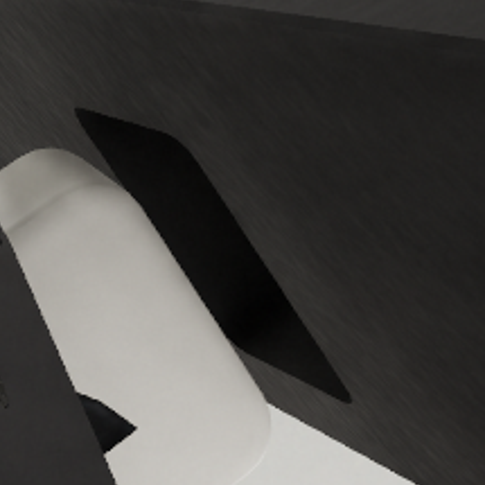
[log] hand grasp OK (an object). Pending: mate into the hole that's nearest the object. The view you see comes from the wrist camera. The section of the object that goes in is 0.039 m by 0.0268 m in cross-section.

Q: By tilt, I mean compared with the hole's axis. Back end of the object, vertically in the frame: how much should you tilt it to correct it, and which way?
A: 7°, down
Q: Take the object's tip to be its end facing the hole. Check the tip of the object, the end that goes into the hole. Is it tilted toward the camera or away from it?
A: Toward the camera
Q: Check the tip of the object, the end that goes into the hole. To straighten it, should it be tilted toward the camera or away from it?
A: Away from it
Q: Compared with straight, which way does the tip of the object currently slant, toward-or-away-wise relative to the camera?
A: Toward the camera
